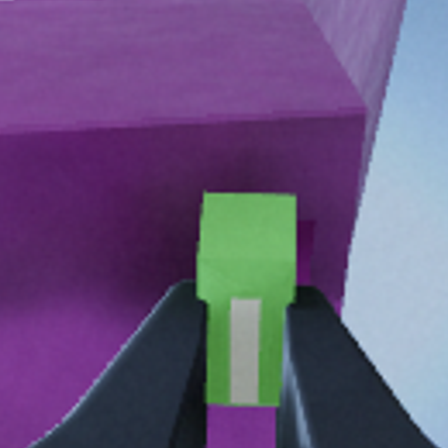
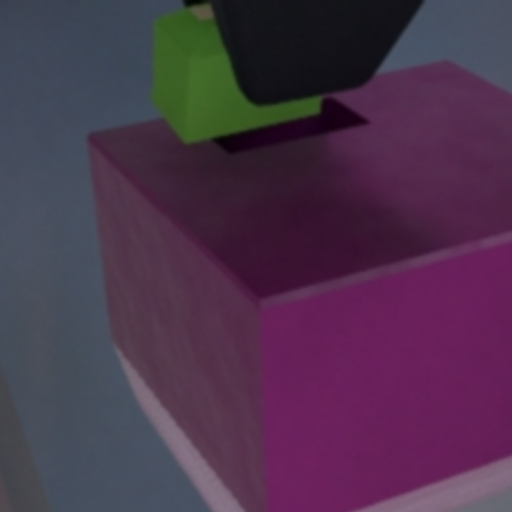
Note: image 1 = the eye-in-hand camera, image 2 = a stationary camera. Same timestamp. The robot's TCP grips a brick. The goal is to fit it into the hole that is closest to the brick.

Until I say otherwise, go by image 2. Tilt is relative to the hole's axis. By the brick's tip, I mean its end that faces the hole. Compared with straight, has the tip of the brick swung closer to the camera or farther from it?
farther

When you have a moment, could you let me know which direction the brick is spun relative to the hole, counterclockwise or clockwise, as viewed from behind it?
Counterclockwise

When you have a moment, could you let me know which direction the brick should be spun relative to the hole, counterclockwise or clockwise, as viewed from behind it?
Clockwise

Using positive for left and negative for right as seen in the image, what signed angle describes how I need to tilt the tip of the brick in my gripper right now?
-7°

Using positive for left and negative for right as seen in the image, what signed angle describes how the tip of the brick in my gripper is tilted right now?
7°

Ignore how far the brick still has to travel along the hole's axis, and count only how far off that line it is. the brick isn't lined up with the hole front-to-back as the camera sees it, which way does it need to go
back, away from the camera

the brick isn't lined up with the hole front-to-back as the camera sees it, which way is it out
forward, toward the camera

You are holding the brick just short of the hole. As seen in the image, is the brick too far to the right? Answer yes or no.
No

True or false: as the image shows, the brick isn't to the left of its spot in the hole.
False

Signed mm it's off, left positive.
5.0 mm
